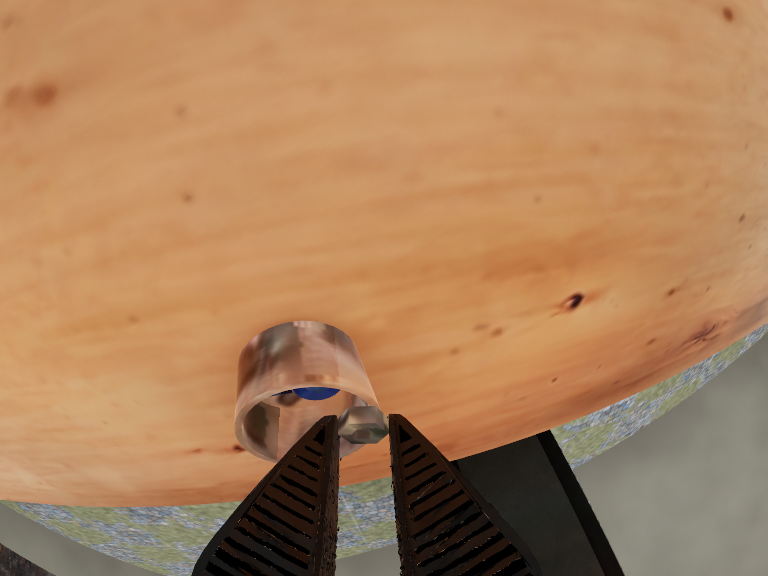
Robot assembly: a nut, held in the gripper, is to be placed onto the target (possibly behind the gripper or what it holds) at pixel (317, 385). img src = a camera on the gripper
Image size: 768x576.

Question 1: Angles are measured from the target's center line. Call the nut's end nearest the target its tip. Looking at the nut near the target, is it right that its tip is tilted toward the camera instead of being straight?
Yes
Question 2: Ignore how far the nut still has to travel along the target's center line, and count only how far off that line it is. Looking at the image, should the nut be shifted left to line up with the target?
Yes
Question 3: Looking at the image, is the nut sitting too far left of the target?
No
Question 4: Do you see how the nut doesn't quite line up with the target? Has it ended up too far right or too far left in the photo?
It's ended up too far right.
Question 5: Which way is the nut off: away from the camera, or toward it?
toward
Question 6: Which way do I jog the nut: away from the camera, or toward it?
away
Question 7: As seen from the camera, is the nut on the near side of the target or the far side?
near
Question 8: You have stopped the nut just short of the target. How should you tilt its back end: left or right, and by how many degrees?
Right, 10°
